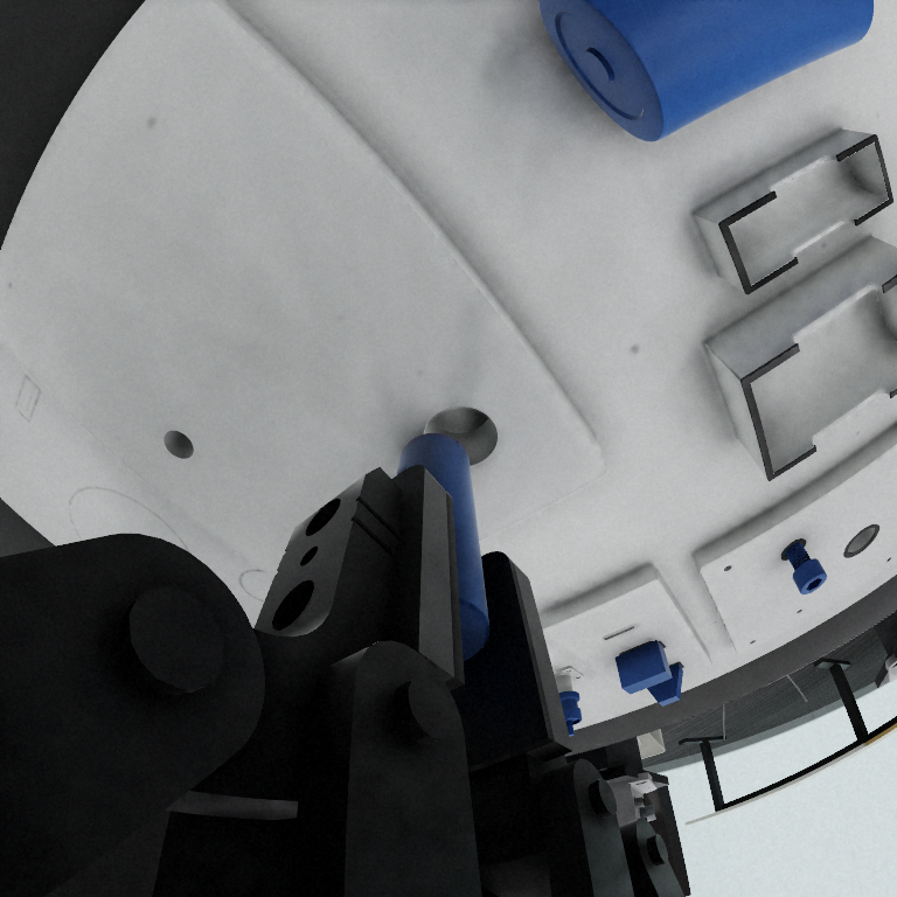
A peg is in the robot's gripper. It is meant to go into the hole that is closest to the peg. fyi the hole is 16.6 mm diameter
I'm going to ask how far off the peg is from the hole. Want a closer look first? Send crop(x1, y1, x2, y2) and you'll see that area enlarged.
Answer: crop(330, 350, 550, 570)
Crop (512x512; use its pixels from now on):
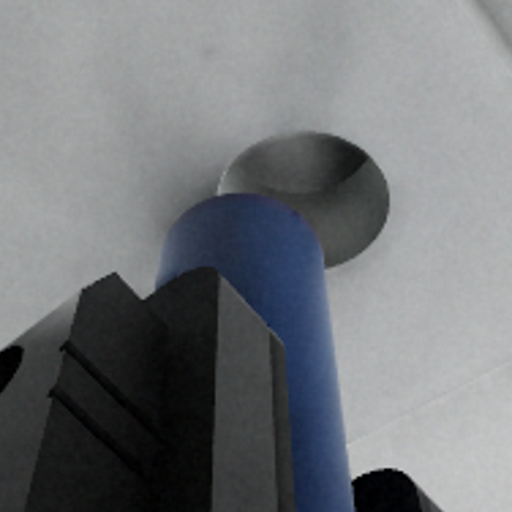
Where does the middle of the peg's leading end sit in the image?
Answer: (241, 265)
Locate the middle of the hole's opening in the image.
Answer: (303, 205)
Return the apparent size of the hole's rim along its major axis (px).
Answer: 171 px
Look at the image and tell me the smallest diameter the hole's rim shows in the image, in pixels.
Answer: 138 px
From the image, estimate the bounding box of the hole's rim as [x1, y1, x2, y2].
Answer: [217, 132, 388, 271]
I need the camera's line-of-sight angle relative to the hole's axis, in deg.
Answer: 36°
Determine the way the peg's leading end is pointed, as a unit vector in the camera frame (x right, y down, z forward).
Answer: [-0.02, -0.45, 0.89]
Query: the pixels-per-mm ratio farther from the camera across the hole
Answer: 8.3
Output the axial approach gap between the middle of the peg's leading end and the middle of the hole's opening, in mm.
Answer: 4.4 mm
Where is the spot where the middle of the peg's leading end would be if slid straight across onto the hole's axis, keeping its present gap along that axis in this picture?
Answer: (304, 232)
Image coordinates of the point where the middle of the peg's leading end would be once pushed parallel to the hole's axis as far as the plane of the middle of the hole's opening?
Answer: (242, 237)
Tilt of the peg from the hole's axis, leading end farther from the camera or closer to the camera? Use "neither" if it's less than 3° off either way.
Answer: farther
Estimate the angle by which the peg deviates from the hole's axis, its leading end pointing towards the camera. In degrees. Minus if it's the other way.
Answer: -11
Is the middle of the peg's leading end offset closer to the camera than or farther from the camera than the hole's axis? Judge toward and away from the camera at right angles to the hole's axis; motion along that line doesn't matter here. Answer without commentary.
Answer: farther
